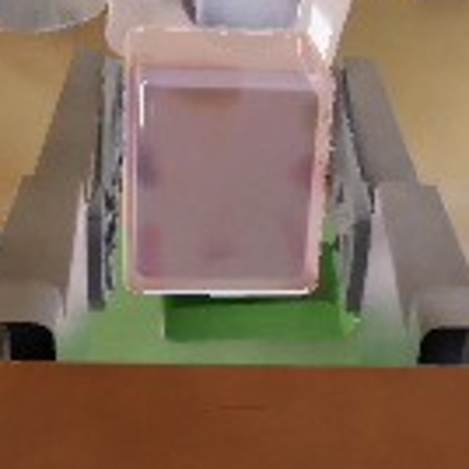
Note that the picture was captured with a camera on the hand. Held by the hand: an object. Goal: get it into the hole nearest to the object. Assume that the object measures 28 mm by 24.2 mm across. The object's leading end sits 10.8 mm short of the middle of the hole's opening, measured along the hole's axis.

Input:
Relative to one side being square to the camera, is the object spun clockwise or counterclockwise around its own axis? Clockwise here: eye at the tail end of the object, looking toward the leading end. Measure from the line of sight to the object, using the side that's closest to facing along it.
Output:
Counterclockwise

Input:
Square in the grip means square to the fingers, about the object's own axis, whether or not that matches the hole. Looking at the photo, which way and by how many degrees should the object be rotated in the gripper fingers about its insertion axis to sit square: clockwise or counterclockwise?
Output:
clockwise, 3°

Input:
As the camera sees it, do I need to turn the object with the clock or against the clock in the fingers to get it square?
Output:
with

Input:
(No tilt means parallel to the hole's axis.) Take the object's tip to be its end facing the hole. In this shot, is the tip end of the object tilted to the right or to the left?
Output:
It's tilted to the left.

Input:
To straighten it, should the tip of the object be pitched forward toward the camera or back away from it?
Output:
The tip should be pitched back away from the camera.

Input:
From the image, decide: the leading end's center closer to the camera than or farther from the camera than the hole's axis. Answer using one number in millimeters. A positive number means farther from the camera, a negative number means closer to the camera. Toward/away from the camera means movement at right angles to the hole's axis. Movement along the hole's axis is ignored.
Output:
-8

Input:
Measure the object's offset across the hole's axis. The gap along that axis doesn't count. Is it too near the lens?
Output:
Yes

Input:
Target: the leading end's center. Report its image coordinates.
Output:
[215, 261]

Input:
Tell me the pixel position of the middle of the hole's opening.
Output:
[254, 289]

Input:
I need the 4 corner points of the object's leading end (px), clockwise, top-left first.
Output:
[121, 226], [296, 229], [318, 298], [122, 297]

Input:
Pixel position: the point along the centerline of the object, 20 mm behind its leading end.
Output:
[222, 136]

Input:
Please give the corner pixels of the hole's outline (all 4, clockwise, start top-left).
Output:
[160, 248], [338, 241], [358, 333], [160, 343]

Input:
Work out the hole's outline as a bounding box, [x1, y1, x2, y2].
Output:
[160, 241, 358, 343]

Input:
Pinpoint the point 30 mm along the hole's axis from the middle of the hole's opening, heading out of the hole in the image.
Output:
[252, 122]

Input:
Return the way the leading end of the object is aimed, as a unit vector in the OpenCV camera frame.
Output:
[-0.07, 0.91, 0.42]

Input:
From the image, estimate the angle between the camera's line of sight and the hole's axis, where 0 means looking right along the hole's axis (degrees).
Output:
56

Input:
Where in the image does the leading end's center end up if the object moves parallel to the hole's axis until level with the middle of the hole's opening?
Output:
[217, 319]
